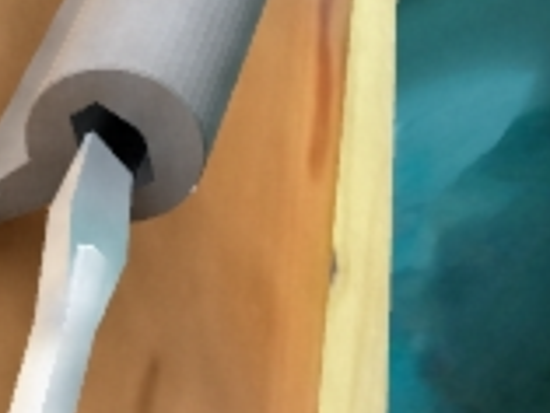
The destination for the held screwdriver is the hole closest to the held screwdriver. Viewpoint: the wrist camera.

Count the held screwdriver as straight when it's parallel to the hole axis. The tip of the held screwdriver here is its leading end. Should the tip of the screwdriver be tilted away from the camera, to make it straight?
Yes

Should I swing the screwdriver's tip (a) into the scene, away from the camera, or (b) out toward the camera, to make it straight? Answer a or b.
a

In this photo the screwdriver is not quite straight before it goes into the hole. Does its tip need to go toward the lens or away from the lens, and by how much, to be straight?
Away from the lens, 6.8°

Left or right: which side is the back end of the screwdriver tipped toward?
Right
